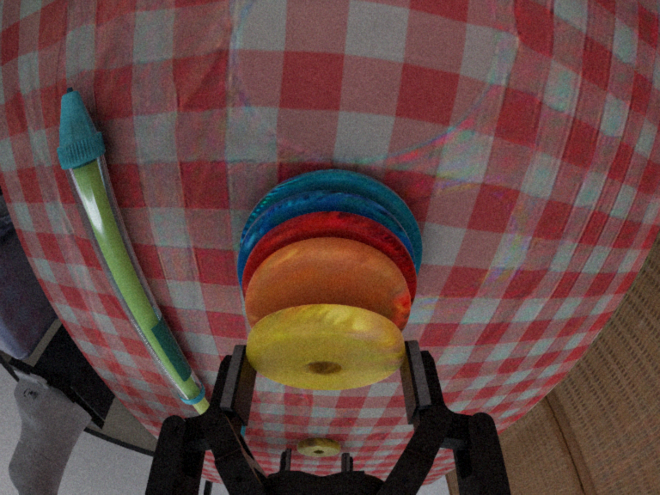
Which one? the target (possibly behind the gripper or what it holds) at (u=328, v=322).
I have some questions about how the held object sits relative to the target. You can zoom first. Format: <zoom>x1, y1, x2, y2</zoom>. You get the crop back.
<zoom>130, 155, 470, 495</zoom>
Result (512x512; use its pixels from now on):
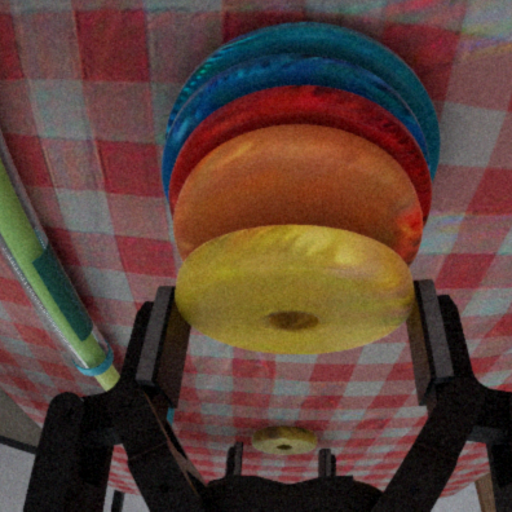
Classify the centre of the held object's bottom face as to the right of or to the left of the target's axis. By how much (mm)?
left, 1.2 mm
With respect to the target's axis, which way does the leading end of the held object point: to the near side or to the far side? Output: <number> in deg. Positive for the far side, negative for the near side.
-12
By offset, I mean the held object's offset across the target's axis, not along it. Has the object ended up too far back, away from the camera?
Yes
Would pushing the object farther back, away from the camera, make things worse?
Yes
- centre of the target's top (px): [298, 252]
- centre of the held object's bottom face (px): [294, 283]
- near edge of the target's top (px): [298, 150]
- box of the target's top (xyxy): [175, 152, 419, 320]
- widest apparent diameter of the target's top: 244 px
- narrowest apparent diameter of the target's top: 167 px
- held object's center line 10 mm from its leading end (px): [294, 310]
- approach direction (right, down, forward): [-0.01, -0.55, 0.84]
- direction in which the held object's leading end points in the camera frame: [0.00, -0.70, 0.71]
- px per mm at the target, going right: 2.9
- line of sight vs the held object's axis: 63°
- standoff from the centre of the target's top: 8.8 mm
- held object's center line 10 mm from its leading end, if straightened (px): [294, 307]
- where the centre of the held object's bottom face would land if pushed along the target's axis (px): [294, 264]
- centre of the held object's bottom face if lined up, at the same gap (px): [298, 272]
